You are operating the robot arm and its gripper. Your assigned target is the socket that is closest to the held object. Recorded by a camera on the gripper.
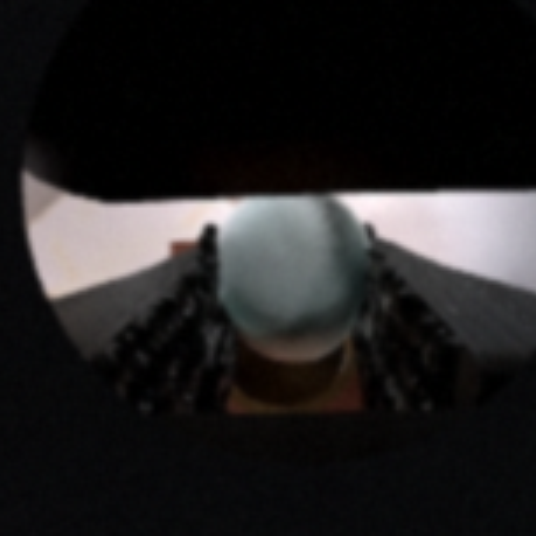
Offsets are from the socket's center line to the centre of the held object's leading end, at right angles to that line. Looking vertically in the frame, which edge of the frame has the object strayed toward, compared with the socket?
The top edge

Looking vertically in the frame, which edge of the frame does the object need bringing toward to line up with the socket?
The bottom edge

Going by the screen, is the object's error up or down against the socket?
The error is up on the screen.

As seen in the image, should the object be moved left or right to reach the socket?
Left

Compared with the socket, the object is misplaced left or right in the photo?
Right

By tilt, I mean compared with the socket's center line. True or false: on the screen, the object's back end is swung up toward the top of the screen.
True
